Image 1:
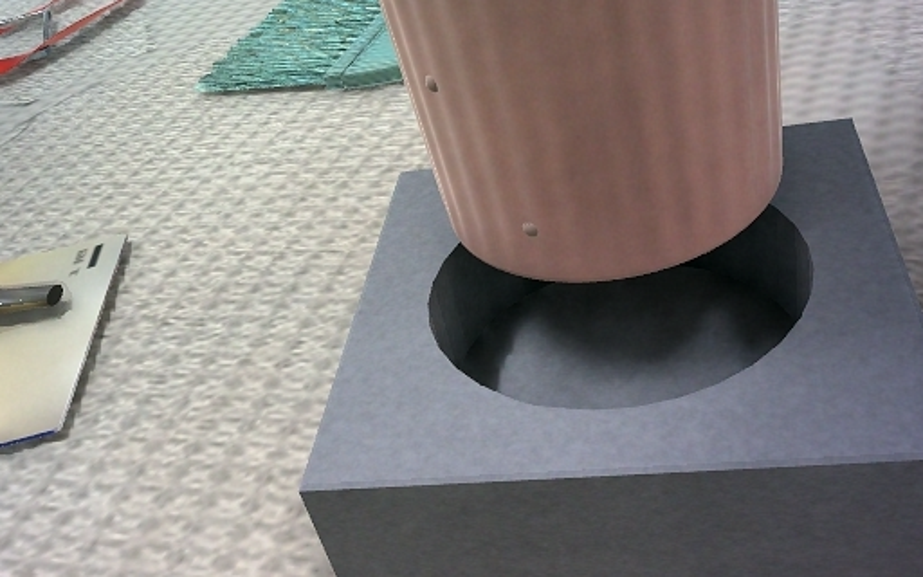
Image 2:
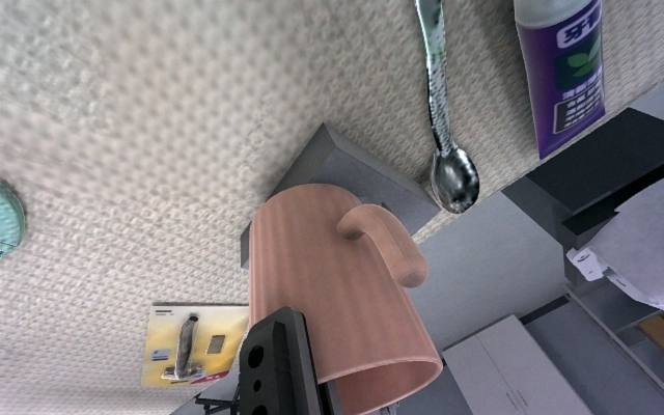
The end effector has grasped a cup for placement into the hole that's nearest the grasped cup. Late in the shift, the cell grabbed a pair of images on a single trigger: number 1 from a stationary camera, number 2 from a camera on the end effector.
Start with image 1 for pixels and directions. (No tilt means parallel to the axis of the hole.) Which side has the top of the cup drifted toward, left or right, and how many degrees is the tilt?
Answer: Left, 2°
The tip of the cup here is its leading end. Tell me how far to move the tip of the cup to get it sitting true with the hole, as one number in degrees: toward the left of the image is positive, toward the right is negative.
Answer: 2°
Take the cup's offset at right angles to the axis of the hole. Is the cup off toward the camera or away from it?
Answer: away
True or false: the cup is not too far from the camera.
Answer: False
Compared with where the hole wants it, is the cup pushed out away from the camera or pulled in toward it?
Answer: Pushed out
